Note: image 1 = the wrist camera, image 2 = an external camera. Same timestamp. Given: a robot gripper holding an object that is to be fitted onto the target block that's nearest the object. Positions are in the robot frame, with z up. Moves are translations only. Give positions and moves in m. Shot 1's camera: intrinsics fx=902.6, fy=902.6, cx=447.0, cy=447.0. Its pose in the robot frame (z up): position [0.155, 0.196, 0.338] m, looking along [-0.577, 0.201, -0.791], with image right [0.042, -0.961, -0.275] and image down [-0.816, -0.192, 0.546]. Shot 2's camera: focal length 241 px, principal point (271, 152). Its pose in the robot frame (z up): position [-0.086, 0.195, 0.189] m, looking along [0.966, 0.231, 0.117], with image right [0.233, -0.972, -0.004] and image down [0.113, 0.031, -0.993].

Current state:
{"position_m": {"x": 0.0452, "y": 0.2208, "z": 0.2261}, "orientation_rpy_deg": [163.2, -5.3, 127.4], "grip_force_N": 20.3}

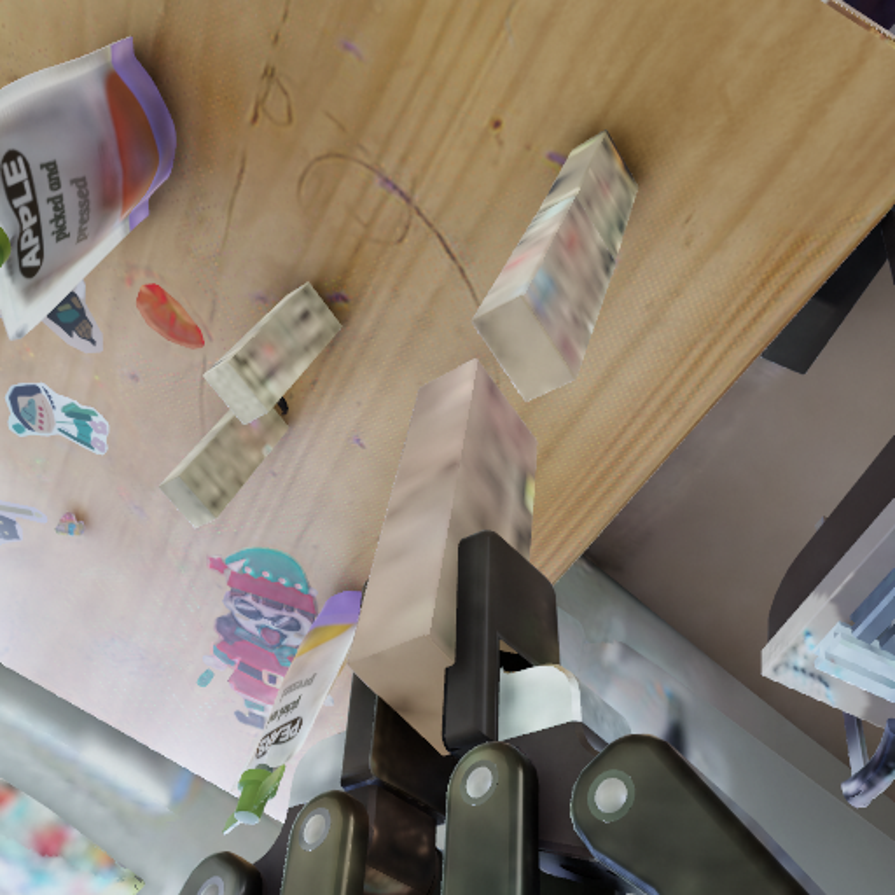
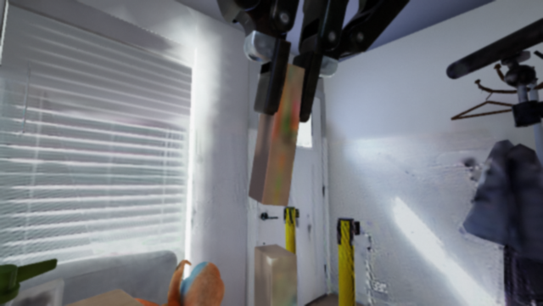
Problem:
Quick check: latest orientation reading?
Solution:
[163.2, -5.3, 127.4]
